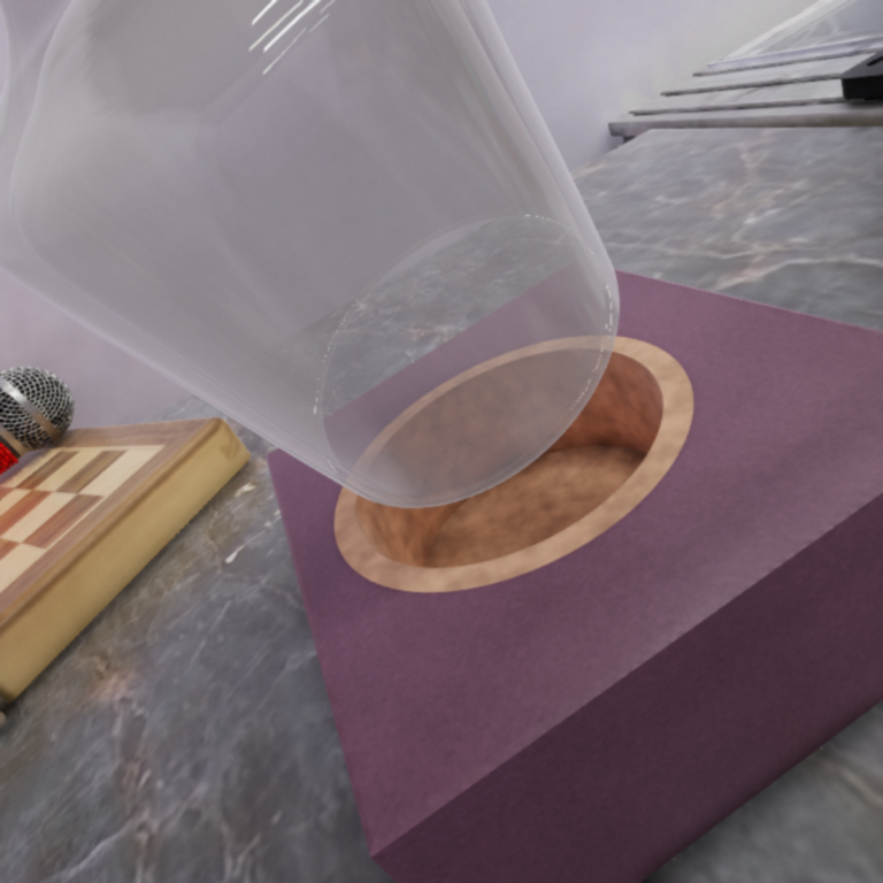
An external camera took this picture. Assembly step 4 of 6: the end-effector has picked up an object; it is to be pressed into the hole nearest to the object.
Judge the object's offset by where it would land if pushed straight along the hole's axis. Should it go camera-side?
Yes.
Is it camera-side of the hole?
No.
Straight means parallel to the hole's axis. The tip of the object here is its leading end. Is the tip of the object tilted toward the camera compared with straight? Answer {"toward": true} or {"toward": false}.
{"toward": false}
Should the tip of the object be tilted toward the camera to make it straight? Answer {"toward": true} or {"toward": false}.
{"toward": true}
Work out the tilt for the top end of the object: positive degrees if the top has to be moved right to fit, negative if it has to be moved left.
+10.9°
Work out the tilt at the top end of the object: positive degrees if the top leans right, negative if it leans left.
-10.9°
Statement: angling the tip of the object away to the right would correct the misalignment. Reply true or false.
false
